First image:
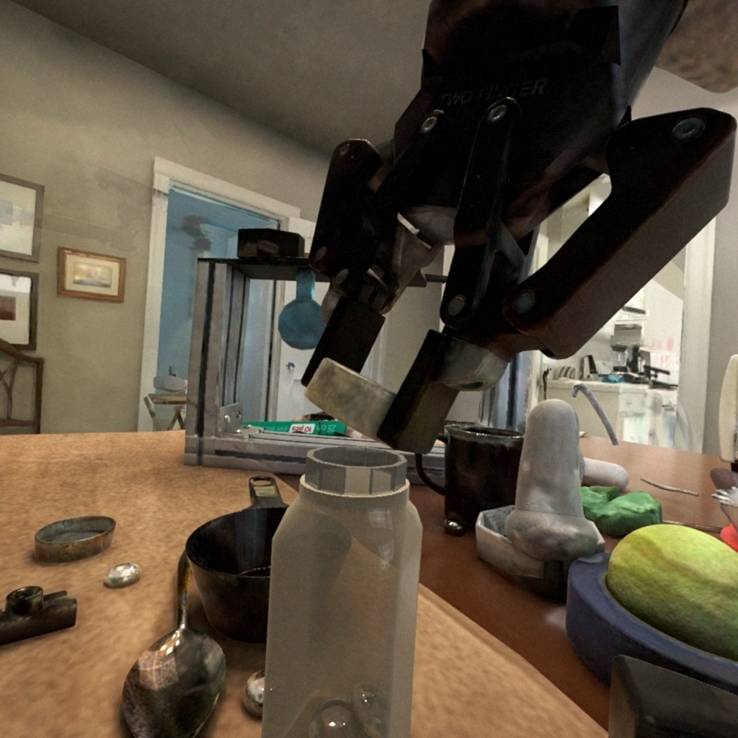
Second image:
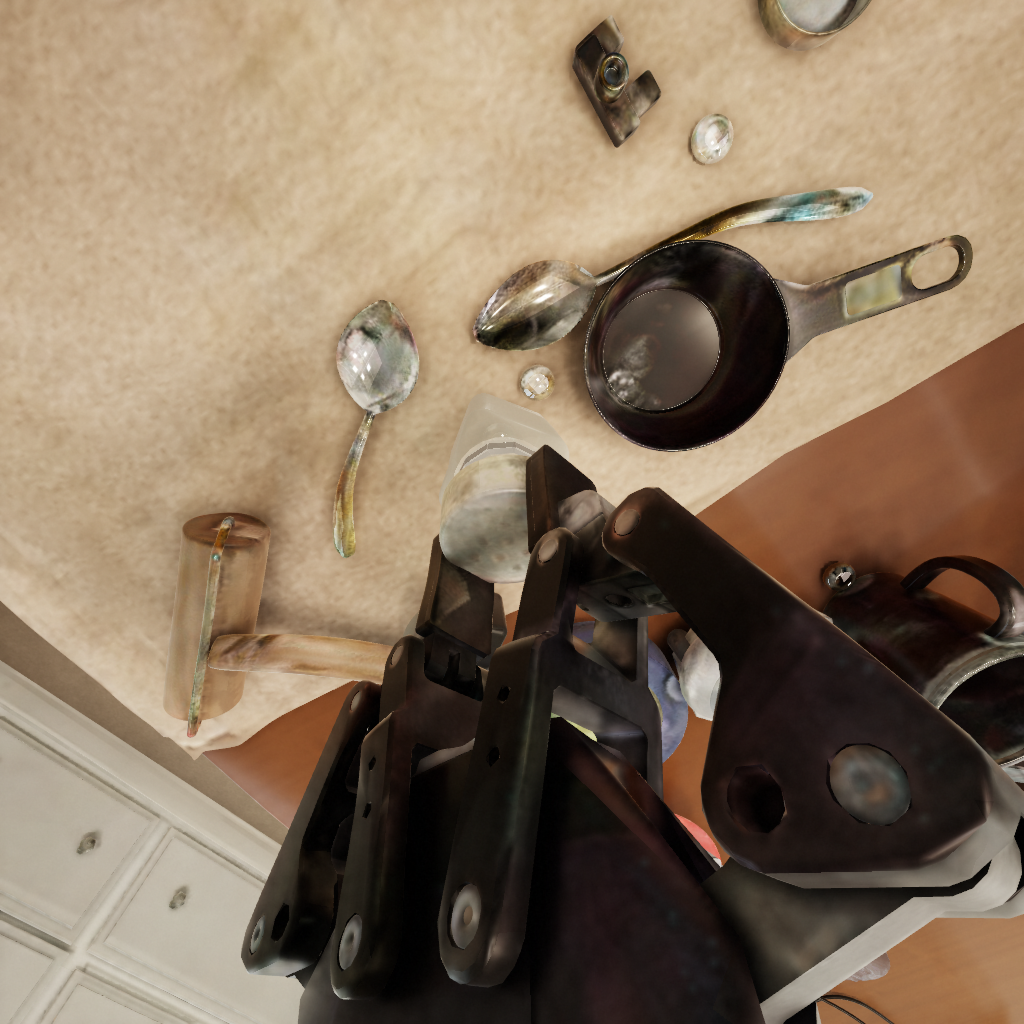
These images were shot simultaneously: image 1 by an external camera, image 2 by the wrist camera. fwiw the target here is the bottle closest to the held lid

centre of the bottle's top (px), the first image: (356, 455)
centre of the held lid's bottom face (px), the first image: (354, 422)
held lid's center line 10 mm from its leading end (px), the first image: (368, 397)
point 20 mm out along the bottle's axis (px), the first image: (360, 398)
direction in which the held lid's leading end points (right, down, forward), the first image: [-0.49, 0.87, -0.03]
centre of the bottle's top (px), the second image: (505, 498)
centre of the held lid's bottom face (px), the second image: (506, 504)
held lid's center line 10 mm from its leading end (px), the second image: (508, 527)
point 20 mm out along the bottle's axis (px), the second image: (506, 518)
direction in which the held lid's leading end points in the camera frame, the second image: [-0.06, -0.71, 0.70]
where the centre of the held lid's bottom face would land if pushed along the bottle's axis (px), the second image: (505, 493)
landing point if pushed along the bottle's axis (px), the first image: (352, 455)
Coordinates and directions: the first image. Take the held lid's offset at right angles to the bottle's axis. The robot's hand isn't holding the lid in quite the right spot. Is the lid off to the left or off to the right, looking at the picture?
It's off to the left.
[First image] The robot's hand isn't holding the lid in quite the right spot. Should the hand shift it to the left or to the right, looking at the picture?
It should shift it to the right.
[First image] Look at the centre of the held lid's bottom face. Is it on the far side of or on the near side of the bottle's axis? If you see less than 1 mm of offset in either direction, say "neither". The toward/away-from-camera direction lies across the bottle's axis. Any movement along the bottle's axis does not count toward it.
neither
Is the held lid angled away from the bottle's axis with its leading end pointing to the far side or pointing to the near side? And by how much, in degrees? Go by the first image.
1 deg to the near side
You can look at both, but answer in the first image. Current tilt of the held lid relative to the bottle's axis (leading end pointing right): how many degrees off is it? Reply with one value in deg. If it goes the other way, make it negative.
-26
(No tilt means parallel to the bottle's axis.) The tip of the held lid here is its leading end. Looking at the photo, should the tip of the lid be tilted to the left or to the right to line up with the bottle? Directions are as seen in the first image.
To the right.
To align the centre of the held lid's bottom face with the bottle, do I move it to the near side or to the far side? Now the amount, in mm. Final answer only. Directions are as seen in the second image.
1.5 mm to the far side
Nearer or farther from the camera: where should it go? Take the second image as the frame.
farther
